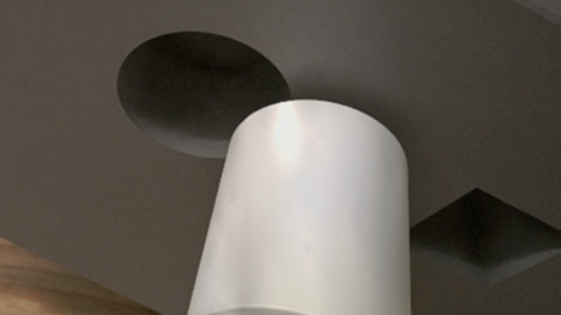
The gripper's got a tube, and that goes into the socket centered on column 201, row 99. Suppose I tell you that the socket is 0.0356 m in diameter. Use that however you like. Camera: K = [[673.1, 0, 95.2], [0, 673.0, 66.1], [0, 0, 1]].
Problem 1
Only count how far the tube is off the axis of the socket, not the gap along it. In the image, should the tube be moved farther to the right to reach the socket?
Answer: No
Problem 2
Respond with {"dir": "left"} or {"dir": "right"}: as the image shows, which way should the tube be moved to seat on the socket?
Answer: {"dir": "left"}
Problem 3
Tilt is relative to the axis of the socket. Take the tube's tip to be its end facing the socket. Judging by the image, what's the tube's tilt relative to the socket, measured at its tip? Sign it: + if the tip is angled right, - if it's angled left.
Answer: 3°
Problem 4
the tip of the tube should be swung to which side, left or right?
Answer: left
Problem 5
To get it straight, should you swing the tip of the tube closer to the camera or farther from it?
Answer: closer
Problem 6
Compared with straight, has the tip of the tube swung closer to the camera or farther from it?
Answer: farther
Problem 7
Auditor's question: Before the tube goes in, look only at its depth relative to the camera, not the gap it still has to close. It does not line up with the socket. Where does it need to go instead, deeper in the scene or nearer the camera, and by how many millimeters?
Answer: Nearer the camera, 8 mm
